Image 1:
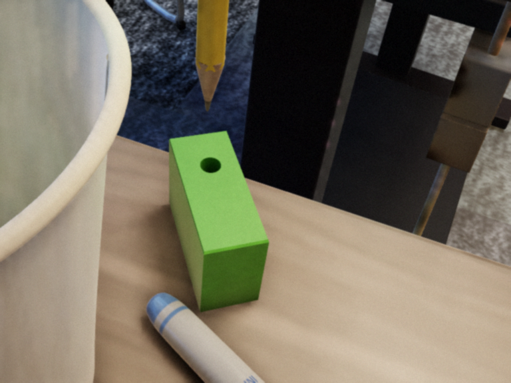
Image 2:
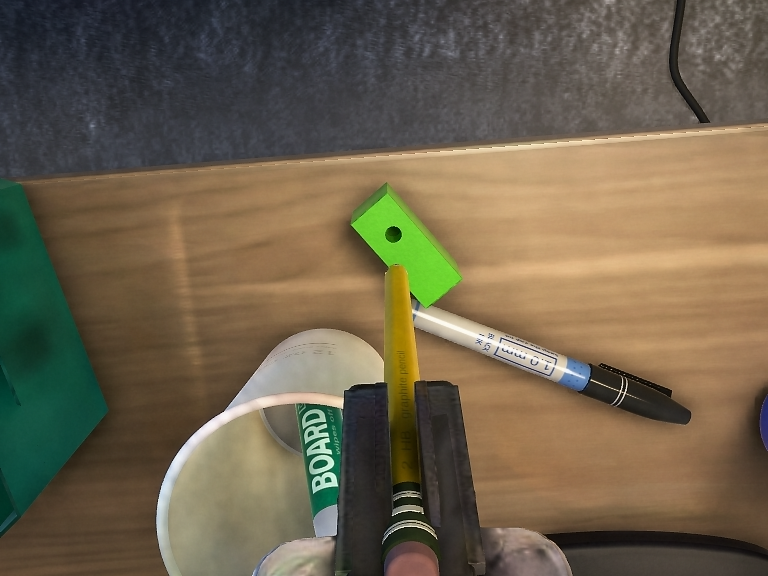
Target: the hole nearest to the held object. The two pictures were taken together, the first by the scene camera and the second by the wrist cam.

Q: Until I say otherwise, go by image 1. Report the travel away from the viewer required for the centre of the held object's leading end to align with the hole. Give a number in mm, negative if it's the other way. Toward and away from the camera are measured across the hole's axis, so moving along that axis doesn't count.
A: +5.1
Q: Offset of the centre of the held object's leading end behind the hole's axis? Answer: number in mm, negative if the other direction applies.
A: -5.1
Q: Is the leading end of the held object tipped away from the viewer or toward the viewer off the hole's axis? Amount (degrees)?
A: 1.0° toward
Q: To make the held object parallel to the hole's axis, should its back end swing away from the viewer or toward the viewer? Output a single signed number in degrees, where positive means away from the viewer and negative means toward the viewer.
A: -1.0
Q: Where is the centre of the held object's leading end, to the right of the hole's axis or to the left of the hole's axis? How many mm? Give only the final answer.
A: 1.8 mm left
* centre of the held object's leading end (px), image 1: (207, 110)
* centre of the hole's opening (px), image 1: (210, 165)
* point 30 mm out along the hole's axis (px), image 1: (215, 87)
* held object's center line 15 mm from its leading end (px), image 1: (209, 64)
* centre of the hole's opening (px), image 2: (393, 234)
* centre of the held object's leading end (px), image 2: (395, 264)
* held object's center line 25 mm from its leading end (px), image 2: (396, 281)
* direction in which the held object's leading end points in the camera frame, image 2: [0.00, -0.24, 0.97]
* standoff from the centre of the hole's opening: 26.3 mm
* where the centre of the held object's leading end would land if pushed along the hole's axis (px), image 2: (394, 248)
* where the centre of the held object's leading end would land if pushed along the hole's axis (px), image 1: (203, 177)
